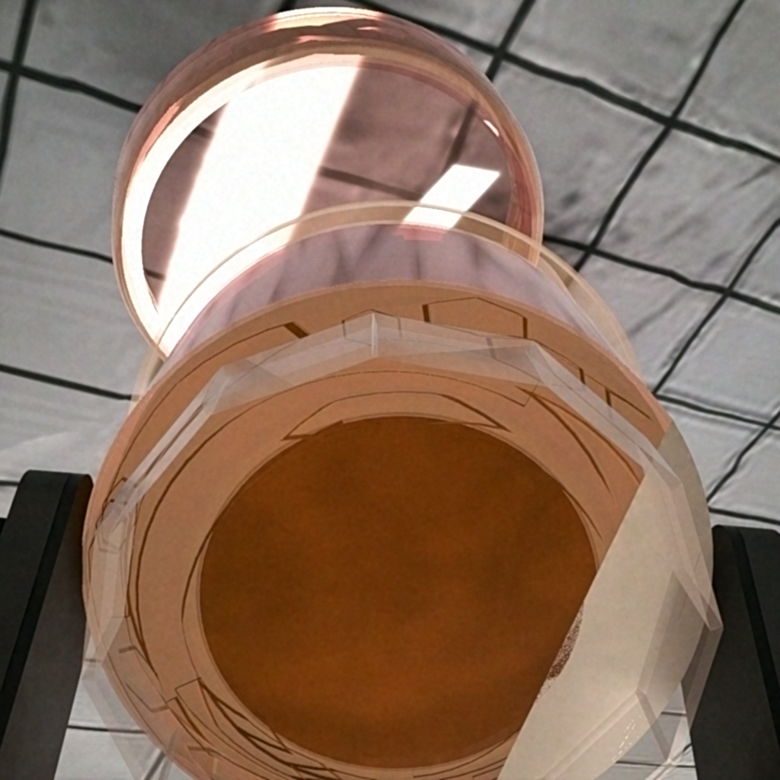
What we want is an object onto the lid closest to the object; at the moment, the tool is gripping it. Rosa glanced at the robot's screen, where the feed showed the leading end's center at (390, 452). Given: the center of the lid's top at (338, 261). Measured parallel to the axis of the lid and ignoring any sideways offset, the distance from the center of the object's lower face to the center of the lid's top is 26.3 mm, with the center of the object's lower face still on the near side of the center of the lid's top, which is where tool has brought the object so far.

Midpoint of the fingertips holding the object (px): (401, 520)
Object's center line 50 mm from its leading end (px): (399, 610)
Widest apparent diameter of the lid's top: 434 px
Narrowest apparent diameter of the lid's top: 372 px
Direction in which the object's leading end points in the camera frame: [-0.02, -0.30, 0.95]
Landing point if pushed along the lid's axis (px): (363, 357)
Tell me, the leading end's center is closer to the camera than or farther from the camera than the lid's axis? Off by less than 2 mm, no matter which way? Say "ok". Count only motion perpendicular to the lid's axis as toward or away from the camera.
Farther
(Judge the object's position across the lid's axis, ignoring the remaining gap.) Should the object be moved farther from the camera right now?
No
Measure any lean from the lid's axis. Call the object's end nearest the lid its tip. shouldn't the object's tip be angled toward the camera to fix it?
yes
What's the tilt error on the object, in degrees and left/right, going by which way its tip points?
5° right
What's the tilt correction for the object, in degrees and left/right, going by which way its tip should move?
5° left
